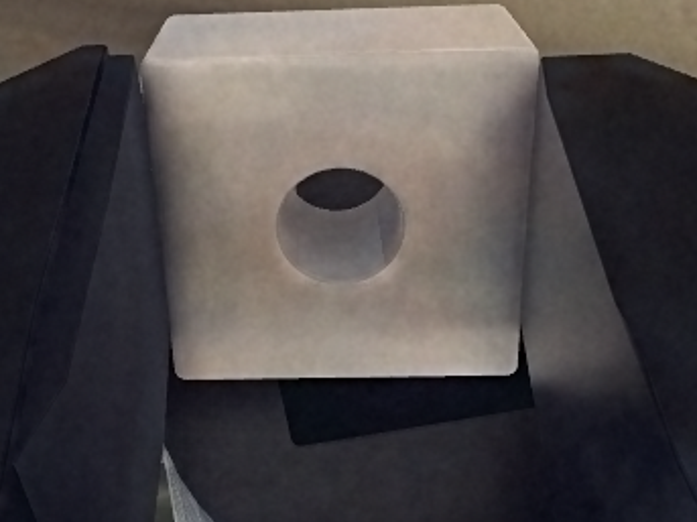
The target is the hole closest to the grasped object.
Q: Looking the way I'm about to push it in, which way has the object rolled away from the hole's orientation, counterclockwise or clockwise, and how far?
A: Clockwise, 11°.
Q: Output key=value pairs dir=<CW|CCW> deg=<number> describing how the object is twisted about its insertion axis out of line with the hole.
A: dir=CW deg=11
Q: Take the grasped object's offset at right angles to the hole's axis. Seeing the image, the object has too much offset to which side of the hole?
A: The left
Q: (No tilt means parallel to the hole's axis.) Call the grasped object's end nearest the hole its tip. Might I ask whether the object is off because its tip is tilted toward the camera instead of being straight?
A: Yes
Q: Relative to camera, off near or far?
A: Near
